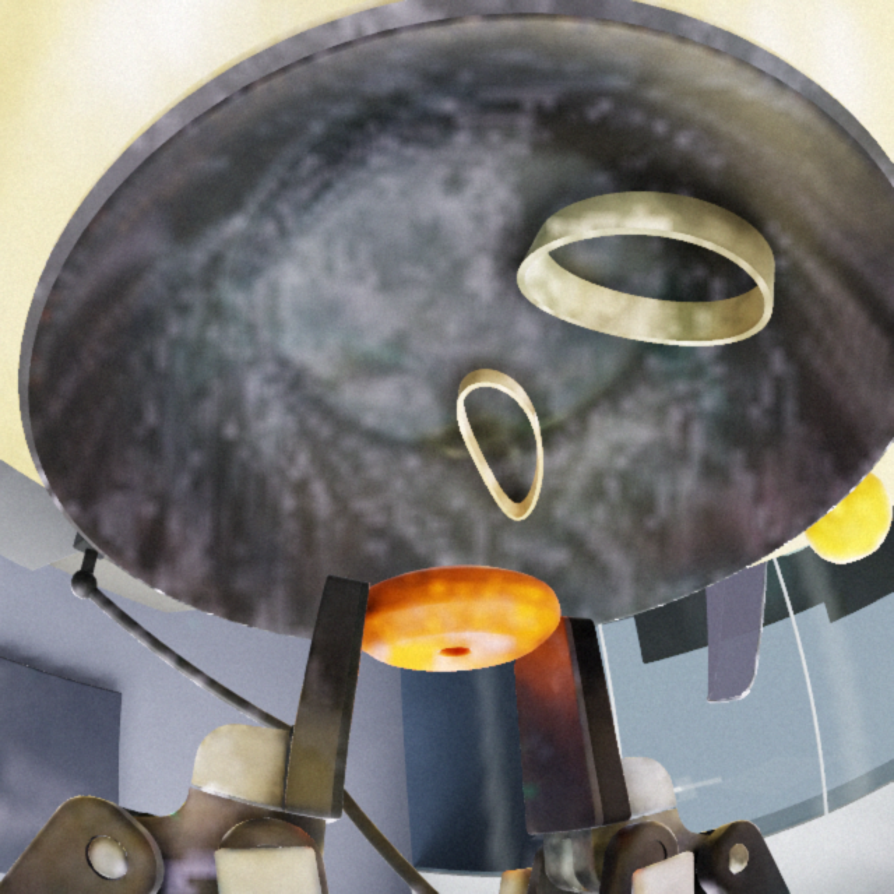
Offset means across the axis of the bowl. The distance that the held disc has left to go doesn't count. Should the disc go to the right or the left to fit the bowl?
It should go to the right.
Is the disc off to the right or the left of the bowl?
It's off to the left.
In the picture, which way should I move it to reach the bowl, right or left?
right
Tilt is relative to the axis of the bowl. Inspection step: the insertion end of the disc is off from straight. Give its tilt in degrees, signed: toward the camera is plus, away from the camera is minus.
-7°
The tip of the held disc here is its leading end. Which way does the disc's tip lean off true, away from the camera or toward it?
Away
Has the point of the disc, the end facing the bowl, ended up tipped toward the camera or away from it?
Away from it
